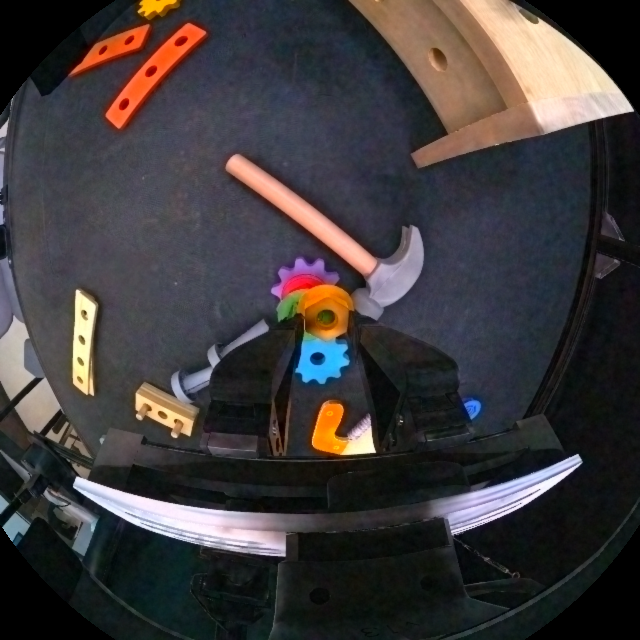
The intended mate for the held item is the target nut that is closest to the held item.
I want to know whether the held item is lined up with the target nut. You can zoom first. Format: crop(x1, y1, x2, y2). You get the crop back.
crop(260, 250, 400, 390)
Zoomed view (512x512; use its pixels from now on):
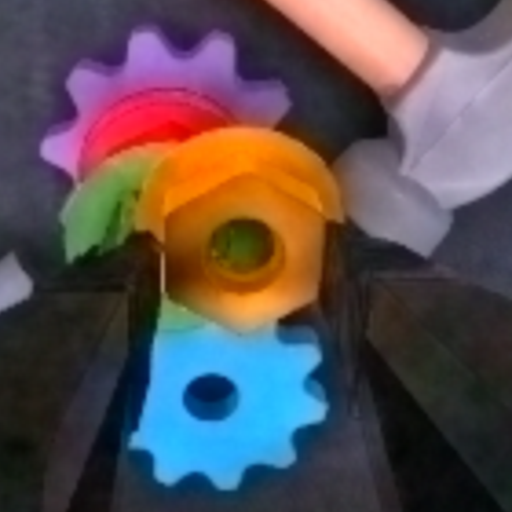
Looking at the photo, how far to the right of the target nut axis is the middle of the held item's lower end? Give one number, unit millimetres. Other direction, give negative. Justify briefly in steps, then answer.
Leading end at (240, 226), target nut at (166, 244)
Gap along the axis ≈ 2.9 mm
Pushed straight on, it lands at (239, 219)
Its miss has a component of 73.5 px to the right
Scale that way ≈ 5.99 px/mm
Offset = 73.5 / 5.99 = 12.3 mm
So: 12.3
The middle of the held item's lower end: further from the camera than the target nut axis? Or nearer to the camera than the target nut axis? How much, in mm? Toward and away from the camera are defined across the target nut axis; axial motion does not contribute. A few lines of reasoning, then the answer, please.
Leading end at (240, 226), target nut at (166, 244)
Gap along the axis ≈ 2.9 mm
Pushed straight on, it lands at (239, 219)
Its miss has a component of 23.1 px nearer to the camera
Scale that way ≈ 5.53 px/mm
Offset = 23.1 / 5.53 = 4.2 mm
So: 4.2 mm nearer
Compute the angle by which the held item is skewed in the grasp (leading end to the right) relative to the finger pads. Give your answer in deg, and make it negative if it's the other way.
0
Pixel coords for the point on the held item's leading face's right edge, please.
(344, 223)
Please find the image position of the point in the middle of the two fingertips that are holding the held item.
(241, 242)
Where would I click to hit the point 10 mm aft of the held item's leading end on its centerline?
(243, 250)
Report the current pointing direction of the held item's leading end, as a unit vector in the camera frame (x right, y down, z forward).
[-0.03, -0.41, 0.91]
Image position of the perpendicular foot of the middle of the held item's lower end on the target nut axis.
(165, 251)
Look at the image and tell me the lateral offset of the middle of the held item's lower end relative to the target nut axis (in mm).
13.0
